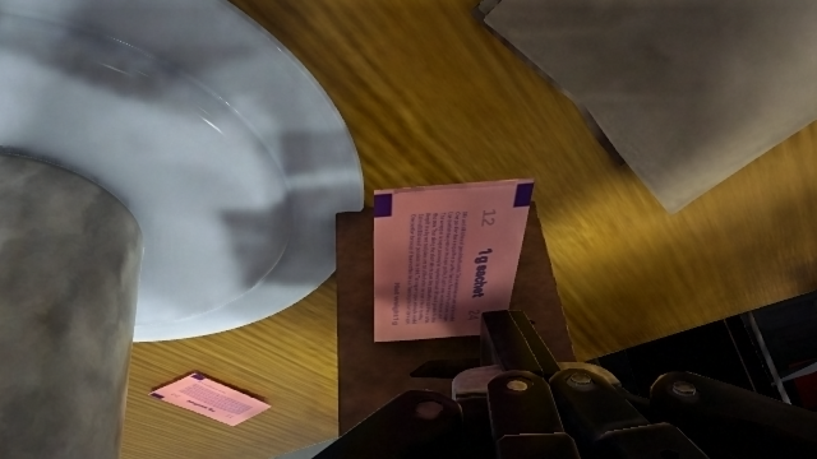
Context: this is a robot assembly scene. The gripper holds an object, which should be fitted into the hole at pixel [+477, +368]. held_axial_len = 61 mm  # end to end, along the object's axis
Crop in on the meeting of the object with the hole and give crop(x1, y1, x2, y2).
crop(300, 120, 630, 450)
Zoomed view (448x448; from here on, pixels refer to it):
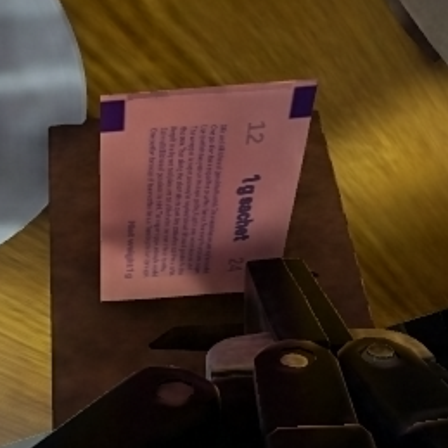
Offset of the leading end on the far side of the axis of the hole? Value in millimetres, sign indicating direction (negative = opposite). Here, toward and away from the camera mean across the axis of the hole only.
1.0
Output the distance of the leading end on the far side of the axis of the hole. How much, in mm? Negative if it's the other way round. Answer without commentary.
1.0
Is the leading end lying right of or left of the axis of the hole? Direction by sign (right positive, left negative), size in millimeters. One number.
-12.2
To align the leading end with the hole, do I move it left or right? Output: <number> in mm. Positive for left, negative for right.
-12.2
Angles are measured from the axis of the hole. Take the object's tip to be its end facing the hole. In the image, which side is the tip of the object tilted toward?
Right
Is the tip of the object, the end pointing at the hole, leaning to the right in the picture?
Yes
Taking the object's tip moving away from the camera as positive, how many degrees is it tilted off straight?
-2°
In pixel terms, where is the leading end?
(189,295)
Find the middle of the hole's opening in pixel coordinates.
(240,337)
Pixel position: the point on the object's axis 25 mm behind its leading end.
(197,225)
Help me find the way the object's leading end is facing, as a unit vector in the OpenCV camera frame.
[-0.02, 0.63, 0.77]
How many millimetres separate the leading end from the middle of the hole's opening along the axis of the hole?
10.2 mm
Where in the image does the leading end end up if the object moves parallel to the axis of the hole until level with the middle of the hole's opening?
(185,318)
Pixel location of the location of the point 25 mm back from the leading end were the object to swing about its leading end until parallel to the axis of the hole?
(200,229)
